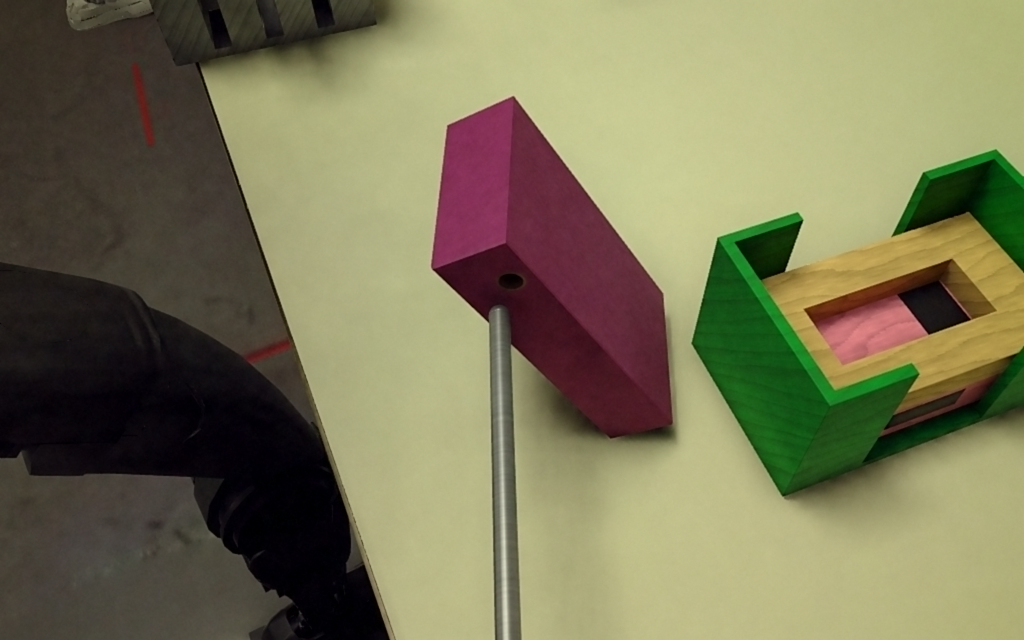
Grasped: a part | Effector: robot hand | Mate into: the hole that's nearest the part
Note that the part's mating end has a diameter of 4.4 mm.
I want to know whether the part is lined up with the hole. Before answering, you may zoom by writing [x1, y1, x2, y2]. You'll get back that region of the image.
[380, 210, 620, 450]
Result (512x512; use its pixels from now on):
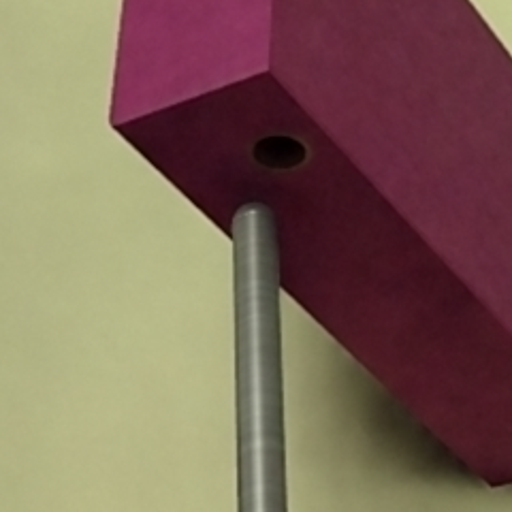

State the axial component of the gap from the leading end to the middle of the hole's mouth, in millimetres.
1.5

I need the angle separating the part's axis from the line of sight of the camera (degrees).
52

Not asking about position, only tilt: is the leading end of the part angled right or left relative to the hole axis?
left

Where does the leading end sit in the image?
(254, 207)

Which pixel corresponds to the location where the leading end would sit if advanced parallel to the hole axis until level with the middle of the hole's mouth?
(255, 194)

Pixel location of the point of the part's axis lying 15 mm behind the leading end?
(257, 334)

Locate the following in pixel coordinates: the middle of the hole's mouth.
(279, 152)

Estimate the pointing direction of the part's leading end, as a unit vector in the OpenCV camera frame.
[-0.03, -0.79, 0.61]

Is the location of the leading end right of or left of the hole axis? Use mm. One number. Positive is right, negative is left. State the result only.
-2.1

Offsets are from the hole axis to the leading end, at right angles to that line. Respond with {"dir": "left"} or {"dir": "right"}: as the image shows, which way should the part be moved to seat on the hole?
{"dir": "right"}

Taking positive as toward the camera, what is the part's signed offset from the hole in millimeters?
-6.9 mm
